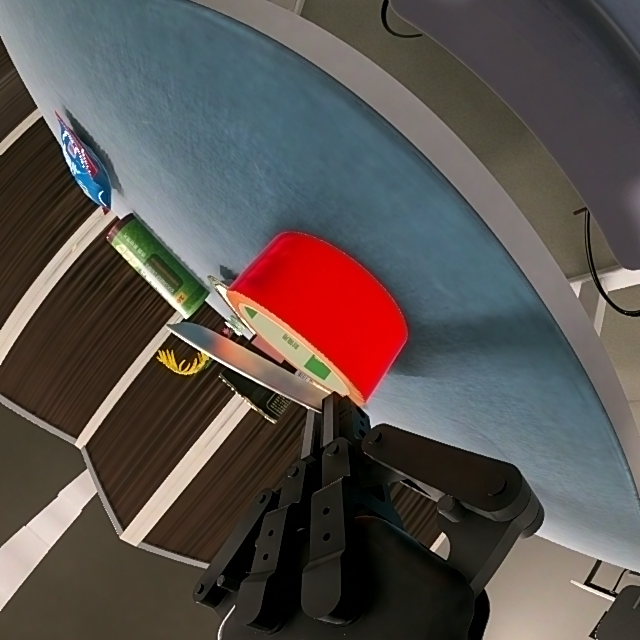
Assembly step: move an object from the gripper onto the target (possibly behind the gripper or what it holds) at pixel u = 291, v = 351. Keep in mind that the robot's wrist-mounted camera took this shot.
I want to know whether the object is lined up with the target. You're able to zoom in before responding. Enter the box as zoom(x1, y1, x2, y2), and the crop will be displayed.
zoom(130, 210, 420, 500)
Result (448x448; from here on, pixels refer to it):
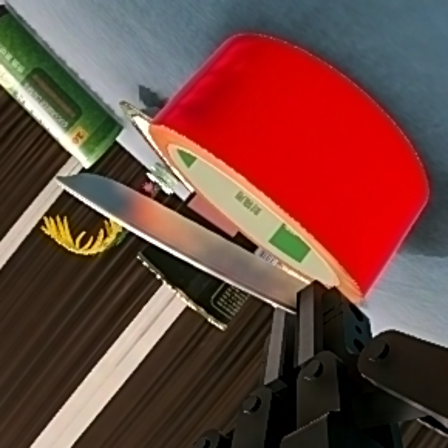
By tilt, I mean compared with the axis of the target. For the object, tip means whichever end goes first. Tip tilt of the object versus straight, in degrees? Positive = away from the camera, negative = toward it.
-3°
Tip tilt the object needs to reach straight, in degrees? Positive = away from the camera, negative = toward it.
+3°
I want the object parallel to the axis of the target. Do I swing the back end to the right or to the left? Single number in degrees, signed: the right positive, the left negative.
-12
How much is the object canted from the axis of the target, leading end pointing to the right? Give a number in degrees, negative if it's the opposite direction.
-12
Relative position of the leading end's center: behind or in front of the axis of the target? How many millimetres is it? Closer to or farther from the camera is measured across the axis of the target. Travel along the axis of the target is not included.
Hard to tell from this view: probably between 15.0 mm behind and 32.0 mm behind. I'd look again from closer, or from another side.
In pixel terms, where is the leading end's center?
[218, 238]
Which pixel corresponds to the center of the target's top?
[249, 218]
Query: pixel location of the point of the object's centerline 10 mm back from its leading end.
[207, 259]
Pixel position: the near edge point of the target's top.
[269, 198]
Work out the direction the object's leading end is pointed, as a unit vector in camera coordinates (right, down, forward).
[0.45, -0.86, 0.22]
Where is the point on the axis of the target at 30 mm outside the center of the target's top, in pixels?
[197, 281]
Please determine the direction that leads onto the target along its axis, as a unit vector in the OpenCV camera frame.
[0.61, -0.74, 0.28]
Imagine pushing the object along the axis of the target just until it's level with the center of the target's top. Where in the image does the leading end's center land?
[234, 219]
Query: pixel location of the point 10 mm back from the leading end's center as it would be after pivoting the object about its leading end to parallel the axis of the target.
[203, 256]
